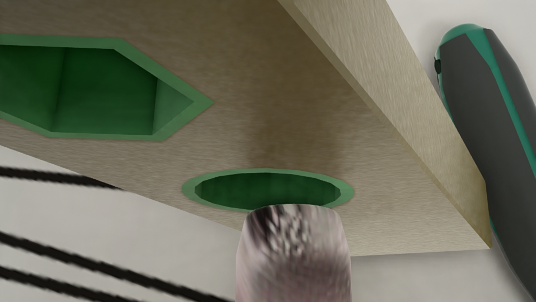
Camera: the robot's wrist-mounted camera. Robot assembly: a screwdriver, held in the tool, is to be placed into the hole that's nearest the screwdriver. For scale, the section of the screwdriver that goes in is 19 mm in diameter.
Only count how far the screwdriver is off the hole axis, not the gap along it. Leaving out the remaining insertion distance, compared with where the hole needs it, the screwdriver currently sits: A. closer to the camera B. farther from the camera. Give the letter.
B

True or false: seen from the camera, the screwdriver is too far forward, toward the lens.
False

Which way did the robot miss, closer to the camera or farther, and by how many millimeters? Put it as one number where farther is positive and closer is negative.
+5 mm

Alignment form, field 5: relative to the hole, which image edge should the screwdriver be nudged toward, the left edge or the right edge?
Left edge

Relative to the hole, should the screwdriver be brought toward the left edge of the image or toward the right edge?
It should be brought toward the left edge.

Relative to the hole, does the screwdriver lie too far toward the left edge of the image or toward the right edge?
It lies too far toward the right edge.
